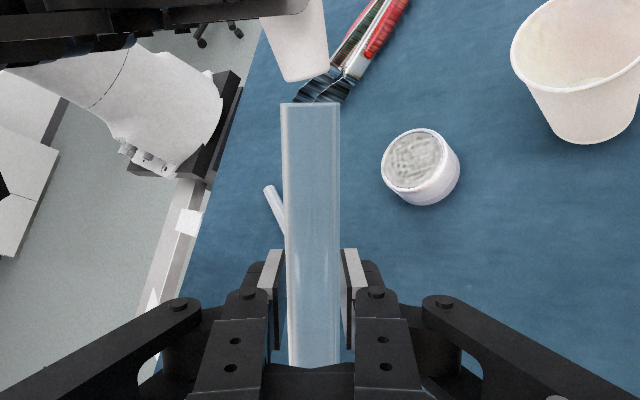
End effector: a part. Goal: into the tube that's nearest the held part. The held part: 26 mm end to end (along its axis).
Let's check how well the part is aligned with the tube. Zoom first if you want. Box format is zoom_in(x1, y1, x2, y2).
zoom_in(260, 0, 380, 120)
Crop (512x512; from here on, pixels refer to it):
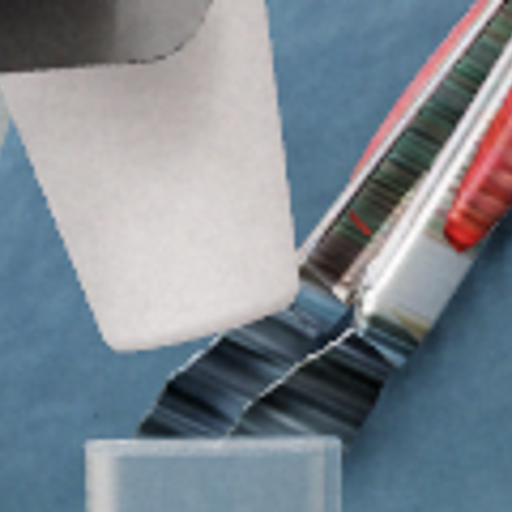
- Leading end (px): (204, 323)
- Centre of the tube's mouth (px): (213, 438)
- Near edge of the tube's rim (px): (213, 438)
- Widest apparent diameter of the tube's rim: 227 px
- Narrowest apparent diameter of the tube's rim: 2 px
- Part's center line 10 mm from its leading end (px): (168, 185)
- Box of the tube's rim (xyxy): [100, 437, 327, 439]
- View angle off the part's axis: 83 deg
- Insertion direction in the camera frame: [0.01, 0.97, 0.24]
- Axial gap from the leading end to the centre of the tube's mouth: 8 mm
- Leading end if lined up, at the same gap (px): (211, 331)
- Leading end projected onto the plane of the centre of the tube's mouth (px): (206, 439)
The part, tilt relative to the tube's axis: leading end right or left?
Right
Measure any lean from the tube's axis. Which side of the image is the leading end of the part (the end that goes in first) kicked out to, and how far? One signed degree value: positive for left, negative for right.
-14°
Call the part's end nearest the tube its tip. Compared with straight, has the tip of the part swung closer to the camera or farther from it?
farther
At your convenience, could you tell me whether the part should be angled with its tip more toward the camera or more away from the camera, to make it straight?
Toward
